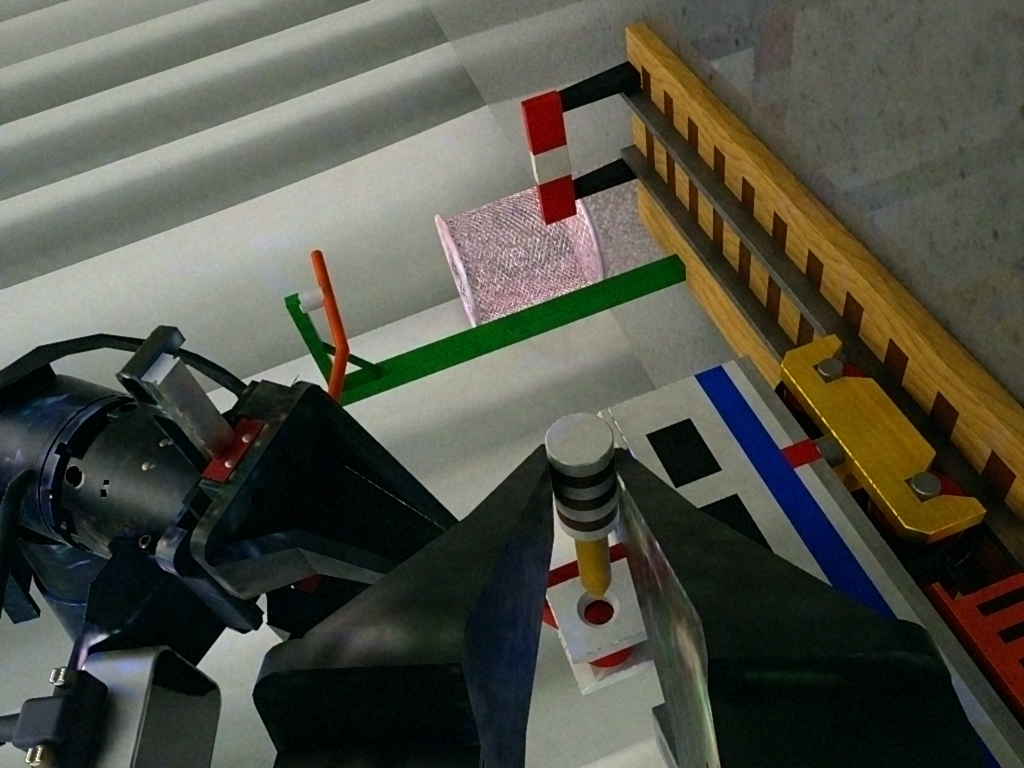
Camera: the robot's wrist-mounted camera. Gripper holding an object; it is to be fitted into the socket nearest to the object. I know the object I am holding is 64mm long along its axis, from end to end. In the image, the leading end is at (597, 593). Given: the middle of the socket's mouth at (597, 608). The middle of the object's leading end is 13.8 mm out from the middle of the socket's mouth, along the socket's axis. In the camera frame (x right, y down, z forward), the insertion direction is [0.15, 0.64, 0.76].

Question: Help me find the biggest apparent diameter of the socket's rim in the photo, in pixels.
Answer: 37 px
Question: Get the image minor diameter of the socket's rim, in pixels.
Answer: 34 px
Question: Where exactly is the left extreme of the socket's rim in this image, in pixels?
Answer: (579, 610)
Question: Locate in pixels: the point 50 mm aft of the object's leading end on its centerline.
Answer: (583, 477)
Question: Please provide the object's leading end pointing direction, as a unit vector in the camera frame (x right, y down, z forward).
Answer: [0.13, 0.68, 0.72]
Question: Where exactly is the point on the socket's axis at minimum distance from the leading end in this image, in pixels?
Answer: (593, 584)
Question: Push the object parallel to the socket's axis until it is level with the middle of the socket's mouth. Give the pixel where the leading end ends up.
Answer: (601, 616)
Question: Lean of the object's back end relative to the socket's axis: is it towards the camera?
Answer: No
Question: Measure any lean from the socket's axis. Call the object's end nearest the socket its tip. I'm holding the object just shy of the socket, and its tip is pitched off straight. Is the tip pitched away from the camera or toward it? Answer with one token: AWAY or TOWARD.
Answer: TOWARD
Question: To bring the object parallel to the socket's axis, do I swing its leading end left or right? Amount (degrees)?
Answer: Right, 1°
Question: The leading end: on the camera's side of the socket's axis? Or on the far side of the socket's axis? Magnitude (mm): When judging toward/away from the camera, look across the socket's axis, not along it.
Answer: Camera's side, 3 mm
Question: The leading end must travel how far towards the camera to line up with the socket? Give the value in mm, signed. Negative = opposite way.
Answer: -3
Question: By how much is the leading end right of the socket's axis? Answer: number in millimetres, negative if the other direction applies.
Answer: 1
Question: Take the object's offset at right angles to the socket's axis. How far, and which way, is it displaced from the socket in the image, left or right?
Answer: 1 mm right
